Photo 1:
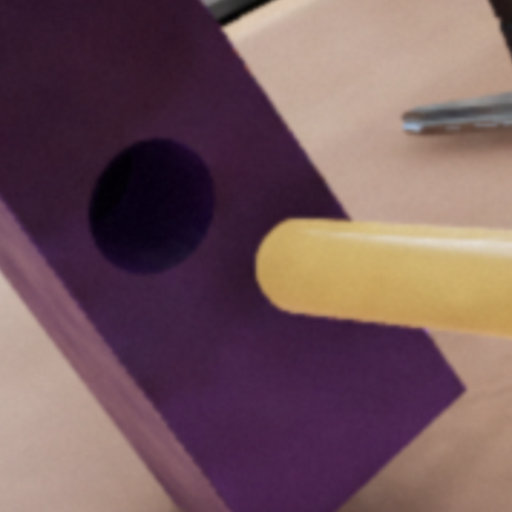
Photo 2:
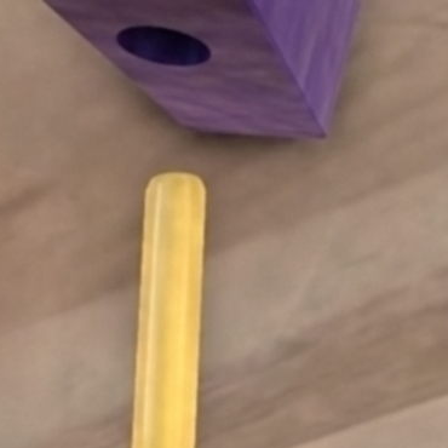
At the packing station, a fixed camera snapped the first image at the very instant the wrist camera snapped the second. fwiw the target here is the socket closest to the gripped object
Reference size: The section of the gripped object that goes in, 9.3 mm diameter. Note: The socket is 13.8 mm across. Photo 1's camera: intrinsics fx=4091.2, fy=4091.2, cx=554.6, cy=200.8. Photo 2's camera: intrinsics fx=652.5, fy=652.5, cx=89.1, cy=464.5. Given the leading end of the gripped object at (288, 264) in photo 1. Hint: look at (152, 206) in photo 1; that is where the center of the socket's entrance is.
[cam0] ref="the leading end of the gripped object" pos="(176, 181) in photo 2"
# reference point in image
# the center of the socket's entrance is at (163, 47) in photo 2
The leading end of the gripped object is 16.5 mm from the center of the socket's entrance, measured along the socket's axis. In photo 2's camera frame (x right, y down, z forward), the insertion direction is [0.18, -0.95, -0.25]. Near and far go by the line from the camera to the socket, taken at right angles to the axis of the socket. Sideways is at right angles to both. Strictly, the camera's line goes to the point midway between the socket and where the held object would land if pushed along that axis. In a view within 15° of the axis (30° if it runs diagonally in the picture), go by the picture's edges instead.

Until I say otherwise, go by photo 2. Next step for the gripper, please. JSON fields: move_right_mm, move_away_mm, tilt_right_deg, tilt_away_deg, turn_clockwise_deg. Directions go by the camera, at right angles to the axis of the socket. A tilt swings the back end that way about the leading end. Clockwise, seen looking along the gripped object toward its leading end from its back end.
{"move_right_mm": -5.7, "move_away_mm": -3.5, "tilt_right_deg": -9, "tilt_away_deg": 9, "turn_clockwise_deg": 0}
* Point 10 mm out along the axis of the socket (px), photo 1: (199, 231)
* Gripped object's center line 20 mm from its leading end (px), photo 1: (413, 275)
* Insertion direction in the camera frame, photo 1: [-0.53, -0.23, 0.81]
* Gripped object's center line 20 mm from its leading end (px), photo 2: (169, 313)
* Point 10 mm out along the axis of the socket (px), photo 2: (148, 123)
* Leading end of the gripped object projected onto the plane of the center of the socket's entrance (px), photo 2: (200, 63)
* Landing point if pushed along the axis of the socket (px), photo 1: (208, 223)
